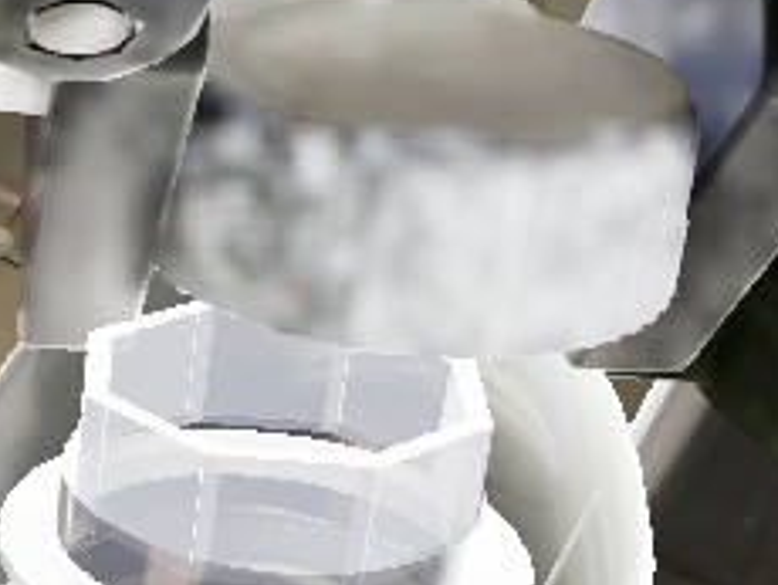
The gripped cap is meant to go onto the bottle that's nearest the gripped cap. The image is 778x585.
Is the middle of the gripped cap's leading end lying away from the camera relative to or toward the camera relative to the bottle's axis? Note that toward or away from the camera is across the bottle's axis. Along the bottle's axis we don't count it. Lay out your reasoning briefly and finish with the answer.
Bottom at [401, 259], bottle at [284, 376]
Gap along the axis ≈ 6.9 mm
Pushed straight on, it lands at [383, 370]
Its miss has a component of 17.3 px away from the camera
Scale that way ≈ 6.73 px/mm
Offset = 17.3 / 6.73 = 2.6 mm
=> away

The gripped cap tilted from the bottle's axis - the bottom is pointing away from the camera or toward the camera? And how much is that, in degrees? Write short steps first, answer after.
If it were straight, the gripped cap would be seen about 70° from end-on
It's seen about 70° from end-on
Its rear end leans 70 - 70 = 0°
=> 0 deg
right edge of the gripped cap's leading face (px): [672, 288]
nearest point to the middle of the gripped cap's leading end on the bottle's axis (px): [299, 264]
